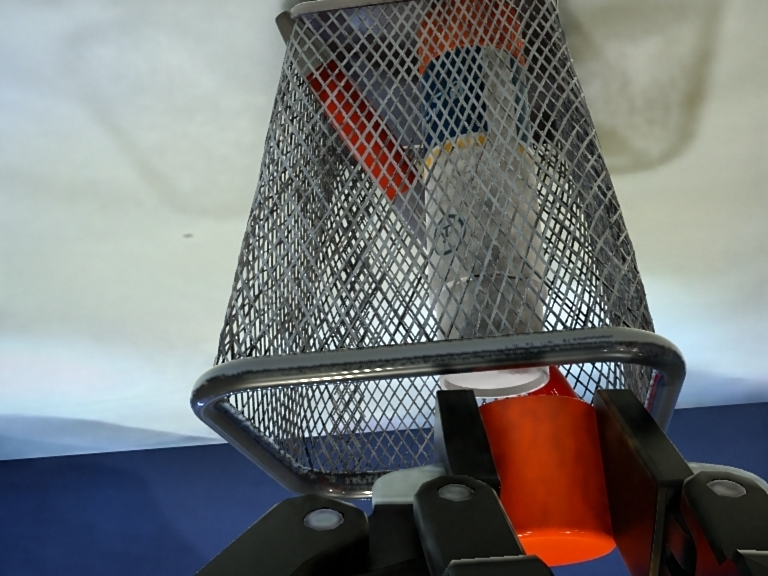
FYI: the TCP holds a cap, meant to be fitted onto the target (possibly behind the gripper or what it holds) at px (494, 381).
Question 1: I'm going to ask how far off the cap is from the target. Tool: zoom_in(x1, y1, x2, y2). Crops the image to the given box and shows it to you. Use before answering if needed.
zoom_in(328, 136, 768, 576)
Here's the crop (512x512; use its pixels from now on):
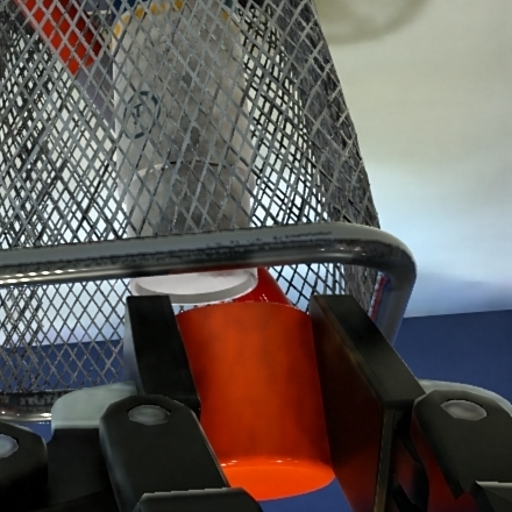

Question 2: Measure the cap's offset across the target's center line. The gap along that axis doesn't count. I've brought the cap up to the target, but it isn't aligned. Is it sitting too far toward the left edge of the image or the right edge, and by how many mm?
The right edge, 6.1 mm

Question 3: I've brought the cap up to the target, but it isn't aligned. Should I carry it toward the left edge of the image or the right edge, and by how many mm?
The left edge, 6.1 mm

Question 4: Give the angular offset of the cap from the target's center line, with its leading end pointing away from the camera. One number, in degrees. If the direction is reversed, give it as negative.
4

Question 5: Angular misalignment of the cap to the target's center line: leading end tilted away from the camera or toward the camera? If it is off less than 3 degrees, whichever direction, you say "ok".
Away

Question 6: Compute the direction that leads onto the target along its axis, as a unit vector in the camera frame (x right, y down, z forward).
[-0.02, -0.90, 0.43]

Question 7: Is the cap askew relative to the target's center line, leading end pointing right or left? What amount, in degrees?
1 degree left

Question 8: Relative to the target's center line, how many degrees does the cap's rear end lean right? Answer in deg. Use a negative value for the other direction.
1

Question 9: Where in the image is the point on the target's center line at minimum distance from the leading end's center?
[198, 355]

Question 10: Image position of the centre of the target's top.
[193, 285]

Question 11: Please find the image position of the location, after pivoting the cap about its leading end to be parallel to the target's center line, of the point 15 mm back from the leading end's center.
[240, 421]

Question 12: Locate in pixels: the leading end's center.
[232, 331]

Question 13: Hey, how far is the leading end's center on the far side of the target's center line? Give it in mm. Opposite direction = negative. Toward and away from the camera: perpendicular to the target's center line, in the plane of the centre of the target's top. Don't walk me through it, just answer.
-13.4

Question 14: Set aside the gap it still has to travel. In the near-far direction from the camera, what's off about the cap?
It's too near the camera.

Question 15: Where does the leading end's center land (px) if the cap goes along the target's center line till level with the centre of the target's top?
[225, 257]

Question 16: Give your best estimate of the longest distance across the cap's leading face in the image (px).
164

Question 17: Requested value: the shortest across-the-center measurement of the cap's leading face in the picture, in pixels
57

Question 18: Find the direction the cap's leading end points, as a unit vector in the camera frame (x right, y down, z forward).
[-0.02, -0.87, 0.49]

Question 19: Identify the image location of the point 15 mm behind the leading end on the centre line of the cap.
[242, 419]

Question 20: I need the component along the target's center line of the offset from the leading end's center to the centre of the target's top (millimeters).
13.2
